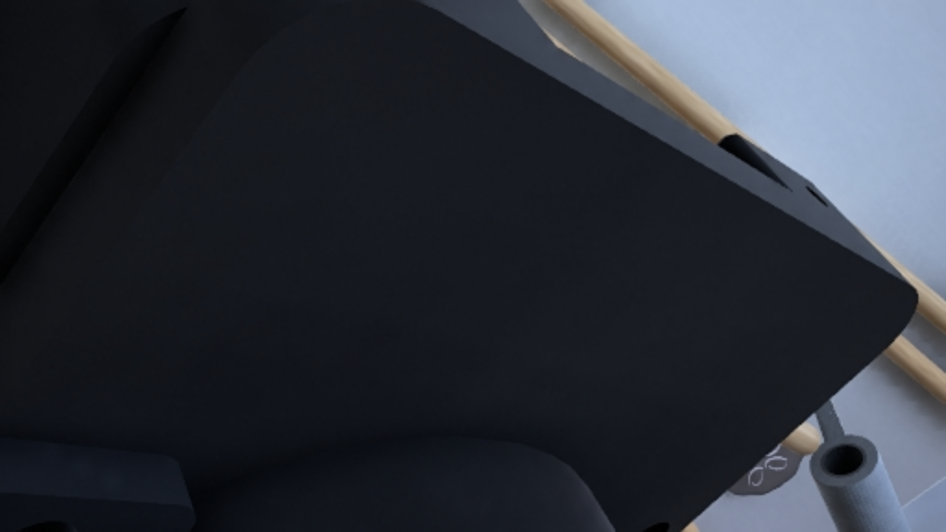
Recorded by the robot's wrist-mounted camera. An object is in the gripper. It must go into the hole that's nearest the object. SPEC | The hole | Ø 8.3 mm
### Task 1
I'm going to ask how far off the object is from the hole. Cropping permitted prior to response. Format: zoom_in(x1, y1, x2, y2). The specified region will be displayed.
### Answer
zoom_in(720, 342, 910, 532)
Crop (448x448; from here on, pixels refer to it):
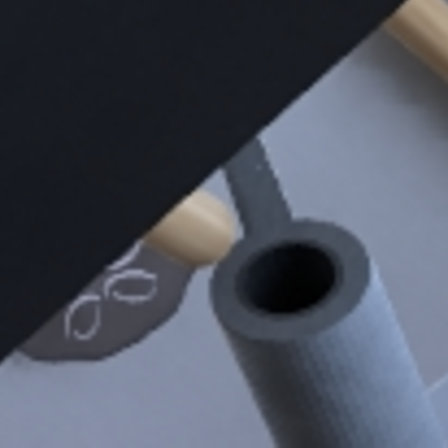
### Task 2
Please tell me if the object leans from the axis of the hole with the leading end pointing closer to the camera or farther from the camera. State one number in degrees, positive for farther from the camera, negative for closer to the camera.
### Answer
13
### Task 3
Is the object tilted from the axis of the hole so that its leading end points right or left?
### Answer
Right
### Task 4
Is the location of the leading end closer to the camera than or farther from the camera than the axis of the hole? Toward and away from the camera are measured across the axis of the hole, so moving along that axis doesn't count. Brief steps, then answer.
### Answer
Leading end at (207, 236), hole at (289, 278)
Gap along the axis ≈ 4.2 mm
Pushed straight in, it lands at (221, 266)
Its miss has a component of 34.8 px farther from the camera
Scale that way ≈ 8.02 px/mm
Offset = 34.8 / 8.02 = 4.3 mm
Answer: Farther
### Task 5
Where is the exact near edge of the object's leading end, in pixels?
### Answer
(223, 265)
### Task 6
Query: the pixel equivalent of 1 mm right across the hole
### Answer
11.2
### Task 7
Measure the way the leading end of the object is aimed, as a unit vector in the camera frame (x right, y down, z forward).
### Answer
[0.74, 0.43, 0.52]
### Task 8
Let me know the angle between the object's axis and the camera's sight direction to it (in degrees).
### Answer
39
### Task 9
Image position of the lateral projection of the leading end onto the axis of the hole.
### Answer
(276, 248)
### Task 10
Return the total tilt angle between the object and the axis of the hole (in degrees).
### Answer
25
